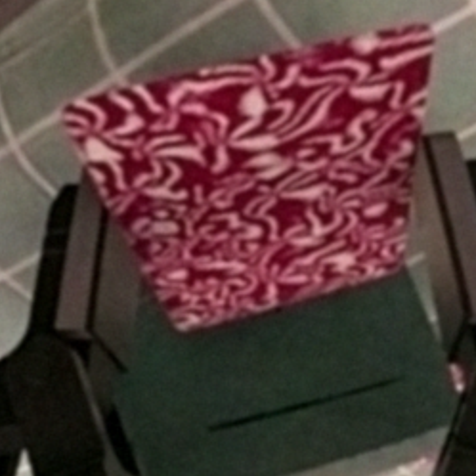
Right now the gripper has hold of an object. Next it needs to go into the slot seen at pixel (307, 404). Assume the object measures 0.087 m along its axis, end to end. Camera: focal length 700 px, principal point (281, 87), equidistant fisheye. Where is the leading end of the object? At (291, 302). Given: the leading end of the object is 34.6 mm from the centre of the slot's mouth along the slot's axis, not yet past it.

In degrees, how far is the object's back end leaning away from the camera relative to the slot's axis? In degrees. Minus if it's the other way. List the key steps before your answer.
If it were straight, the object would be seen about 24° from end-on
It's seen about 23° from end-on
Its back end leans 24 - 23 = 1° nearer to the camera, so its leading end points further from the camera
Final answer: -1
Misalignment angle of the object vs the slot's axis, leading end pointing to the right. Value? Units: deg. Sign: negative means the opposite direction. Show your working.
Leading end at (291, 302)
50 mm back along its center line: (271, 196)
If it were straight, that would be at (275, 189)
The difference has a component of 4.7 px to the left
At about 5.49 px/mm, that's 4.7 / 5.49 = 0.9 mm
Its back end leans asin(0.9 / 50) = 1° that way, so its leading end points to the right
Final answer: 1
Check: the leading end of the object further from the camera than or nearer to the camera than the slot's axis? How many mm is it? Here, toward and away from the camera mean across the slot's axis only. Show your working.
Leading end at (291, 302), slot at (307, 404)
Gap along the axis ≈ 34.6 mm
Pushed straight in, it lands at (298, 350)
Its miss has a component of 54.0 px further from the camera
Scale that way ≈ 3.3 px/mm
Offset = 54.0 / 3.3 = 16.4 mm
Final answer: further, 16.4 mm
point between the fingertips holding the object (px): (273, 179)
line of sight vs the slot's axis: 16 degrees
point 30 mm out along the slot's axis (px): (302, 370)
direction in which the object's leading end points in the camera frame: [0.08, 0.64, 0.76]
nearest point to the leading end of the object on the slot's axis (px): (302, 364)
